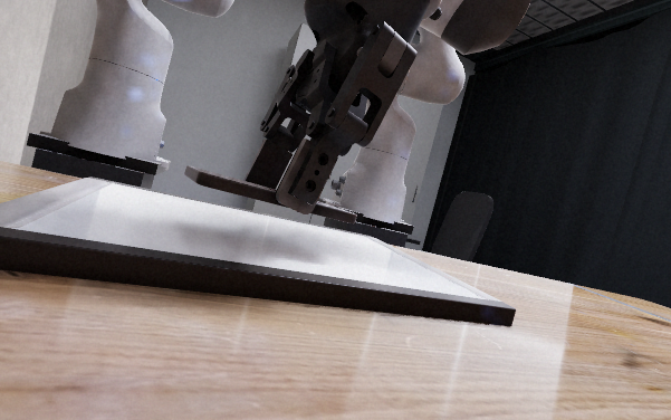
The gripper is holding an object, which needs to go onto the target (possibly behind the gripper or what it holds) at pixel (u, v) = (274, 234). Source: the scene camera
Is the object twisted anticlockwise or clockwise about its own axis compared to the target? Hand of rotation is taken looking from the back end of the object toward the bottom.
Anticlockwise
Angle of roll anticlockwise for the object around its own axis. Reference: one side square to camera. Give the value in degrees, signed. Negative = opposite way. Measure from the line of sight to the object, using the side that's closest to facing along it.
19
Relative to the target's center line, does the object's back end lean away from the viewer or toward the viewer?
Away
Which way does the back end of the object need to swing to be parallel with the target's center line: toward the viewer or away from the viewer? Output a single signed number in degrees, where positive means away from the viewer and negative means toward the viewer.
-2
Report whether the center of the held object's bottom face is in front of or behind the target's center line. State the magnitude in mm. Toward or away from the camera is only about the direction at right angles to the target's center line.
Unclear from this view: somewhere between 45.0 mm in front and 24.0 mm in front. A closer look or another angle would help.
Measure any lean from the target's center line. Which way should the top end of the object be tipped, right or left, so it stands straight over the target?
It should be tipped left.
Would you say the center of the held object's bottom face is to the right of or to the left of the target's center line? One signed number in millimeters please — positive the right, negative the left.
-9.3
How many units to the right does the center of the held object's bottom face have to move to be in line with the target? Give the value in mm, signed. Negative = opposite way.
9.3
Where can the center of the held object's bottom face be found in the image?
(269, 199)
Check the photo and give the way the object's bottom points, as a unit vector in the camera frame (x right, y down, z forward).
[-0.28, 0.96, -0.02]
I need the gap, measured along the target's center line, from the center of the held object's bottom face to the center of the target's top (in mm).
27.6
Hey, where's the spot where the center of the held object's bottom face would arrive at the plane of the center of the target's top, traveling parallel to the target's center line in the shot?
(258, 241)
